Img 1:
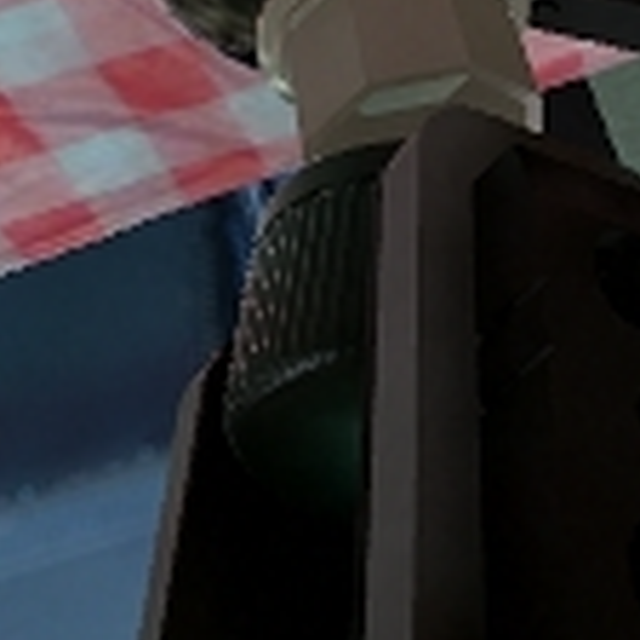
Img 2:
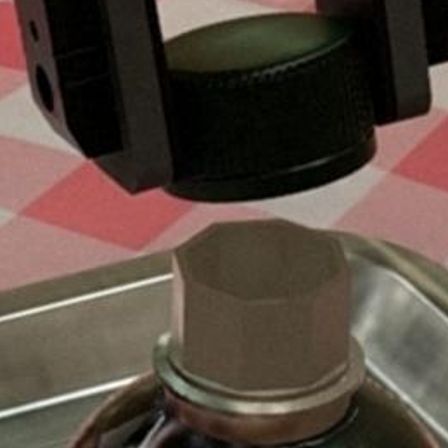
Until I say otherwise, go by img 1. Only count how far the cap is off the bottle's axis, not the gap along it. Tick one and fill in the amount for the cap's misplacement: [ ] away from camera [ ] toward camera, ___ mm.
Toward camera, 3.4 mm
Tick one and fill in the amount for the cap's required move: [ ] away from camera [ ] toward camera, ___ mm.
Away from camera, 3.4 mm
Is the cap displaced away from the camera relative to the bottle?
No
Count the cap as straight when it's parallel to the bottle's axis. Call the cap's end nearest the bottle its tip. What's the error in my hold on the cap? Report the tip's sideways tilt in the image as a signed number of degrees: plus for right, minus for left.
15°
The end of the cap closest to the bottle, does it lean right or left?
It leans right.
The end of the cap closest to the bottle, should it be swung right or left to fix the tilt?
It should be swung left.
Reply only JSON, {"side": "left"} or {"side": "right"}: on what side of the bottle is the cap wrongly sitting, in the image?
{"side": "left"}
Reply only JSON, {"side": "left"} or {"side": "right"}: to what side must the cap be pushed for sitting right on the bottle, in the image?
{"side": "right"}
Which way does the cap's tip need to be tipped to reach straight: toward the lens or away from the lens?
Toward the lens, by 4°.
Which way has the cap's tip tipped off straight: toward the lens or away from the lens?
Away from the lens, by 4°.
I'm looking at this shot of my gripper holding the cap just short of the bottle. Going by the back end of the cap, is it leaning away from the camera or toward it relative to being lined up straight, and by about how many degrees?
Toward the camera, 4°
